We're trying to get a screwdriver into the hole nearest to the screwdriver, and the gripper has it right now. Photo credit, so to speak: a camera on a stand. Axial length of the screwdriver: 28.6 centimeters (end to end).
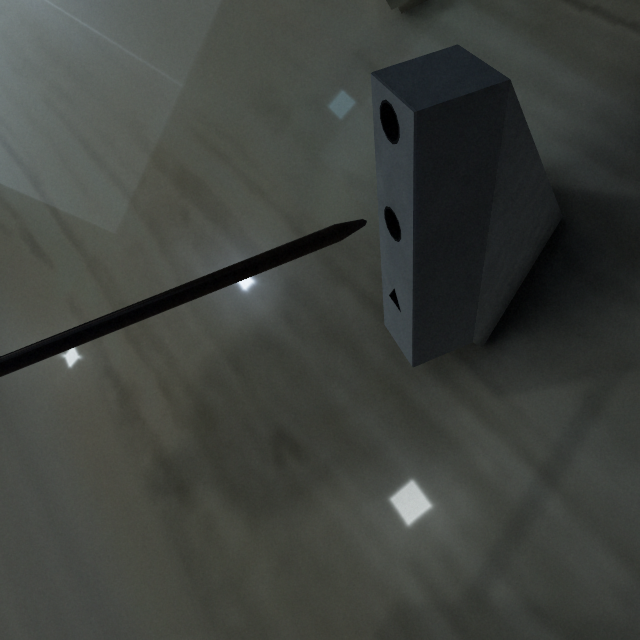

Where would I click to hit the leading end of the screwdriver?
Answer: [367, 220]
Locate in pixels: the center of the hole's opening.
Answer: [392, 224]
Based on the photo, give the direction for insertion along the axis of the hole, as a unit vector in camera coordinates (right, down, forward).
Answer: [0.92, -0.36, 0.16]
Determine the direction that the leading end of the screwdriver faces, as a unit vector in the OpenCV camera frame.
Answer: [0.92, -0.38, 0.10]
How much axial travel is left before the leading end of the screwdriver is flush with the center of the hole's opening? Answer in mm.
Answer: 6.5 mm
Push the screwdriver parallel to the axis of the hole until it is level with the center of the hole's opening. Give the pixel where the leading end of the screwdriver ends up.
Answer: [388, 213]
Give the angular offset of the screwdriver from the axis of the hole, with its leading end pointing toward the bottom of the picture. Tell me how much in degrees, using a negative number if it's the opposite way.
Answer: -1
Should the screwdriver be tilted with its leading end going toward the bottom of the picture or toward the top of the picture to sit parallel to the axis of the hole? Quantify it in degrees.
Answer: down, 1 degree
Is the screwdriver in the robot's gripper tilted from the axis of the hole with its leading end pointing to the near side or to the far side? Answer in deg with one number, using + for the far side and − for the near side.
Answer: -3
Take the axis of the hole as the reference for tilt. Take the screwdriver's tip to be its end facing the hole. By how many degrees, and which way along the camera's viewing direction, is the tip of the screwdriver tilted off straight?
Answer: 3° toward the camera
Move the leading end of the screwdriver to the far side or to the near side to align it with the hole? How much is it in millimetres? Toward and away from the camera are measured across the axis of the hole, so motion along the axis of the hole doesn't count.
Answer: near side, 0.5 mm
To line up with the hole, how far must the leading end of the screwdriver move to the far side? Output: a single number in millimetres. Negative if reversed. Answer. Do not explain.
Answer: -0.5
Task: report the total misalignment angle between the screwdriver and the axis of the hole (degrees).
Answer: 3 degrees
